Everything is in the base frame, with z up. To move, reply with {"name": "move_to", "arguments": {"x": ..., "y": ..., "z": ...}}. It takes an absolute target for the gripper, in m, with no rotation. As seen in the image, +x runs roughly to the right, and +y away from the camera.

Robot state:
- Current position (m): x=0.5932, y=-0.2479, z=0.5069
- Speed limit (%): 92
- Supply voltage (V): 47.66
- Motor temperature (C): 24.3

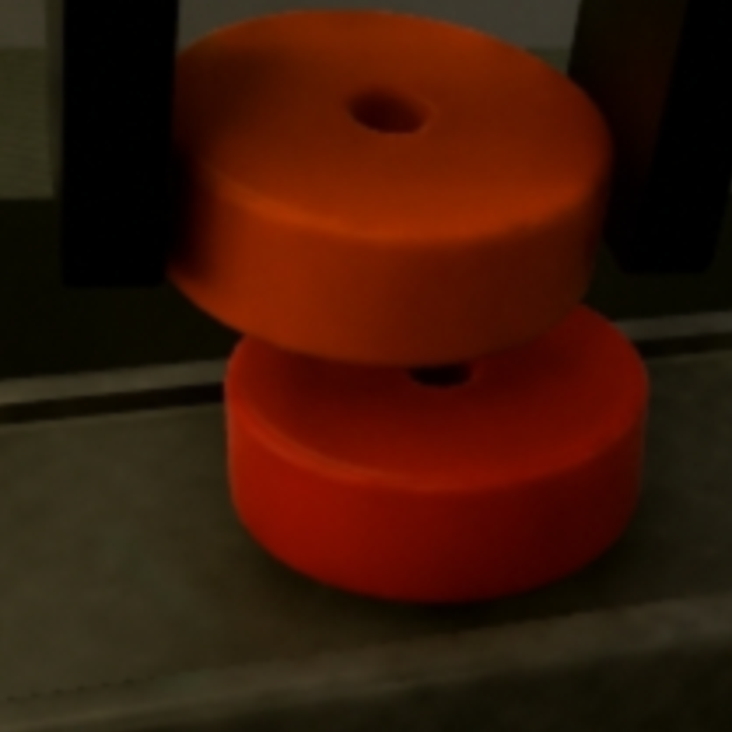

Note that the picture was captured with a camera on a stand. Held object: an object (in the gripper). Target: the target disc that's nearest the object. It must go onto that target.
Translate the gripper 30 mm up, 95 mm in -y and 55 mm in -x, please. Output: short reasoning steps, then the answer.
Now at x=0.5932, y=-0.2479, z=0.5069
Move by x=-0.0550, y=-0.0950, z=0.0300
x: 0.5932 - 0.0550 = 0.5382
y: -0.2479 - 0.0950 = -0.3429
z: 0.5069 + 0.0300 = 0.5369
Answer: {"name": "move_to", "arguments": {"x": 0.5382, "y": -0.3429, "z": 0.5369}}
